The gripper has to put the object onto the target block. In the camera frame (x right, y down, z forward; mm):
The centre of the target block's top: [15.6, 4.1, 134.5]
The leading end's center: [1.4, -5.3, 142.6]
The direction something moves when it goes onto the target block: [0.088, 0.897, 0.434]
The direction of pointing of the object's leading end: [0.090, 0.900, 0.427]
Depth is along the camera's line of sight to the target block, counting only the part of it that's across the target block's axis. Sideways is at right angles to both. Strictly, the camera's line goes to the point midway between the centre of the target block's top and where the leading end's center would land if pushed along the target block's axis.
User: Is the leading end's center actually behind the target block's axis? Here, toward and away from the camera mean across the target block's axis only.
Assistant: yes
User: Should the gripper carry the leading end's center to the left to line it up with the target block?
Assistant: no
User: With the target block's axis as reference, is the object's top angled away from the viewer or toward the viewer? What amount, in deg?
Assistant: 0°
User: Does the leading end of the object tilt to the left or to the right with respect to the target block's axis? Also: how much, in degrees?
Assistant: 0°
